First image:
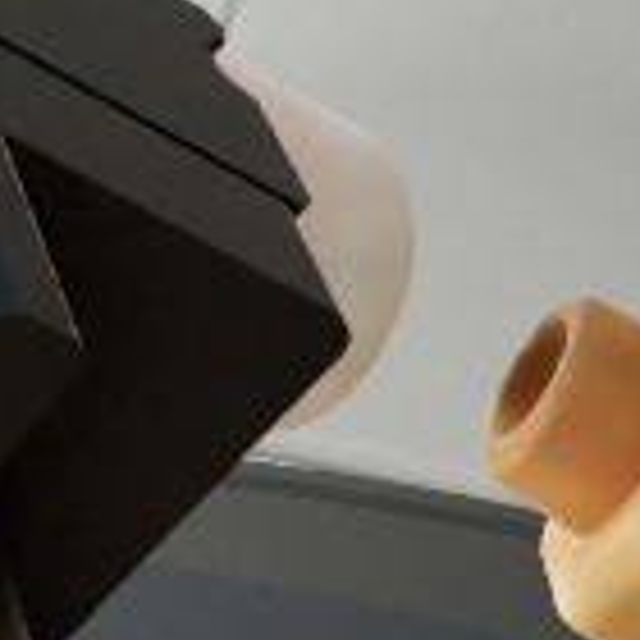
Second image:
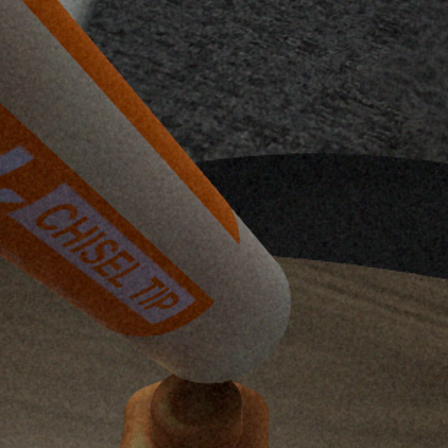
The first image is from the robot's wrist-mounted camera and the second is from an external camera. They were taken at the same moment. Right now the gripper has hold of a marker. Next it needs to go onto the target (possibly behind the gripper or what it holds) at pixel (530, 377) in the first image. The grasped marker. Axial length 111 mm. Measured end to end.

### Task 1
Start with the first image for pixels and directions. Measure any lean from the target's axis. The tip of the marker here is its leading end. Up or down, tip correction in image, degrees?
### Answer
Down 4°

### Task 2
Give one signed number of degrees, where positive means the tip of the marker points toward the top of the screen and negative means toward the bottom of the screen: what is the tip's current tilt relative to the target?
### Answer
4

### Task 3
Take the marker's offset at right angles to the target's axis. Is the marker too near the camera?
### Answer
No

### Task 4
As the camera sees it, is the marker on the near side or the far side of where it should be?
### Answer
the far side

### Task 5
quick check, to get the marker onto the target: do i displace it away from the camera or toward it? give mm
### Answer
toward the camera, 5 mm

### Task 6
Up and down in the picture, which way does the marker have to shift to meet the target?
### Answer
Up

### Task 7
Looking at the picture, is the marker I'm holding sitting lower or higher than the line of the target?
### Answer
lower

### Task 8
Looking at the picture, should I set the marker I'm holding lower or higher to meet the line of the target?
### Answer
higher

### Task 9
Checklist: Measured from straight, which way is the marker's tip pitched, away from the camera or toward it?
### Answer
The tip is pitched 29° away from the camera.

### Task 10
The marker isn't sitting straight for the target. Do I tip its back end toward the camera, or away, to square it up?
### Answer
Away
